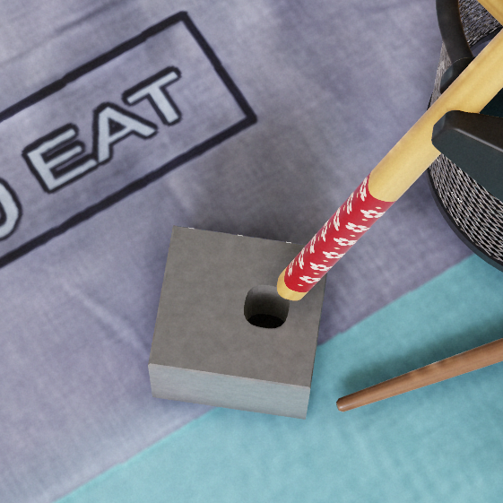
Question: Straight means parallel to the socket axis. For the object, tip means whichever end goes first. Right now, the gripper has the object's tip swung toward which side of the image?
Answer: Left
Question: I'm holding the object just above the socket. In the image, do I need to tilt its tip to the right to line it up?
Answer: Yes
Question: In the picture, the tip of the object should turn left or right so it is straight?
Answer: right
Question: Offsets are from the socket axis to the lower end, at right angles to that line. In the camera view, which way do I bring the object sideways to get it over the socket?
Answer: To the left
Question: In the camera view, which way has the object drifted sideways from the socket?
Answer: To the right
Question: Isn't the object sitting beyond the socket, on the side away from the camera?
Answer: Yes
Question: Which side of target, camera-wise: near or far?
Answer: Far.
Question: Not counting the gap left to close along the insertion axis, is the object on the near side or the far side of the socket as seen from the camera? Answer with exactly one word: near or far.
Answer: far
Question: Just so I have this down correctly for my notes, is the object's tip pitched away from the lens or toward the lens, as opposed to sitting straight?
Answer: Away
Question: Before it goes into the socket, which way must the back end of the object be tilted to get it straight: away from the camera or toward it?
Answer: The back end must be tilted 2° away from the camera.
